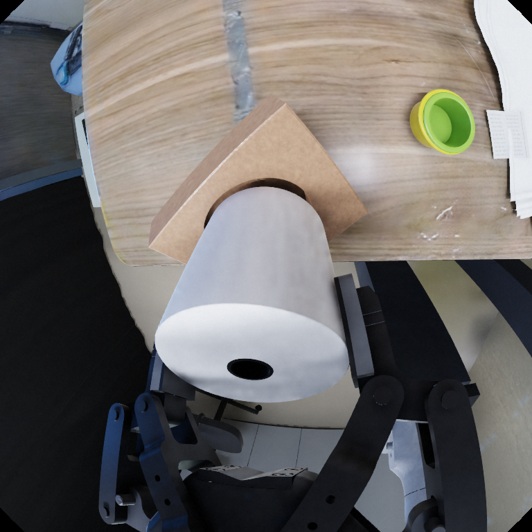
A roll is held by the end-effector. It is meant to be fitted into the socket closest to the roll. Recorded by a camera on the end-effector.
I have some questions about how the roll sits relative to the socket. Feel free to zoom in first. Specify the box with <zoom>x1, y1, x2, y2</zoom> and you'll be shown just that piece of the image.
<zoom>120, 140, 410, 430</zoom>
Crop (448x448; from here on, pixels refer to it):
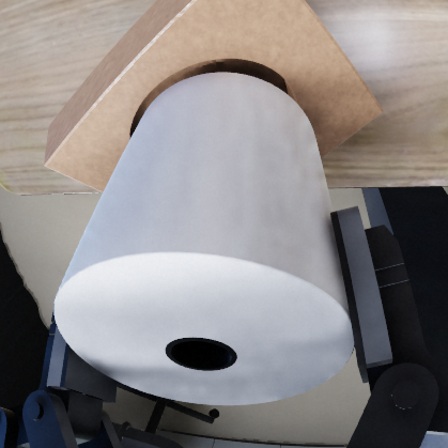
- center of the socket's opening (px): x=217, y=135
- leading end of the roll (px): x=225, y=158
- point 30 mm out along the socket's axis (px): x=237, y=189
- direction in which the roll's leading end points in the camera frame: [0.07, -0.62, 0.78]
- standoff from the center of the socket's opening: 13.5 mm
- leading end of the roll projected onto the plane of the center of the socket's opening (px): x=217, y=135
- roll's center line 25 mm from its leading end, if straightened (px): x=243, y=208
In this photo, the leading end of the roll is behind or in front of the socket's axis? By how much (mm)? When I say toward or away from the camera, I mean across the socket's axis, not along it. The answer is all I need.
0.2 mm behind
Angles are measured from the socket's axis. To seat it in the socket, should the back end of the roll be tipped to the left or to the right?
right
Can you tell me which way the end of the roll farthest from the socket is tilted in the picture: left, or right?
Left
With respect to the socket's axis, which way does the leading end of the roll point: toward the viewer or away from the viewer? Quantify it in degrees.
16° away
